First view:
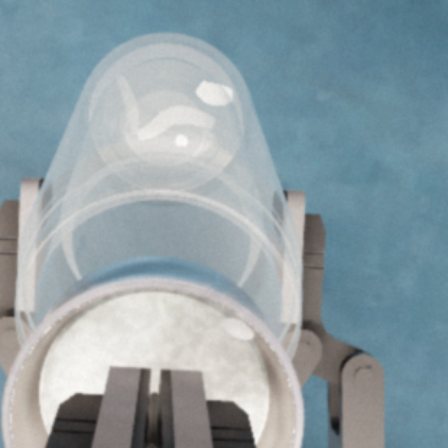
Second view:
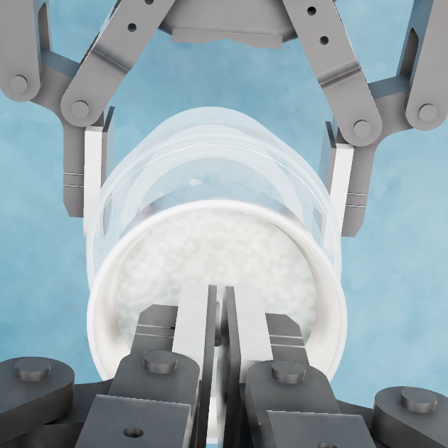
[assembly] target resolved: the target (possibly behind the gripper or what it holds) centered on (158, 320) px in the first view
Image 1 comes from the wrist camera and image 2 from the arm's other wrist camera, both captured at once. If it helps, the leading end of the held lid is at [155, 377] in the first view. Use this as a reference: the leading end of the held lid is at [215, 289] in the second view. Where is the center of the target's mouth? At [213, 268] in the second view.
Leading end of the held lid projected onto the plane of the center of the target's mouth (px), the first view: [157, 319]
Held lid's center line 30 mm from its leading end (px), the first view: [151, 446]
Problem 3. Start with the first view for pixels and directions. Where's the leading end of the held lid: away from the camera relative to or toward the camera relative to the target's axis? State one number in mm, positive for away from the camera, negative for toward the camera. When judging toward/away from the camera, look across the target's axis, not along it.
0
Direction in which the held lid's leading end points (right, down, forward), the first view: [0.00, -0.27, 0.96]
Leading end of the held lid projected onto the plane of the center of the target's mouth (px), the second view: [214, 269]
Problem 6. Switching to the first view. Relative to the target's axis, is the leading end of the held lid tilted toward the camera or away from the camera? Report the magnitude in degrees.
Away, 8°
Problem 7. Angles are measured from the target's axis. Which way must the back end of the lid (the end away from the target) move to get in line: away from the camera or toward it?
Away from the camera
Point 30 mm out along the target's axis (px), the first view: [155, 391]
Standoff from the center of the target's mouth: 25 mm
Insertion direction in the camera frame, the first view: [0.00, -0.40, 0.92]
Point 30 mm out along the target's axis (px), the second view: [215, 293]
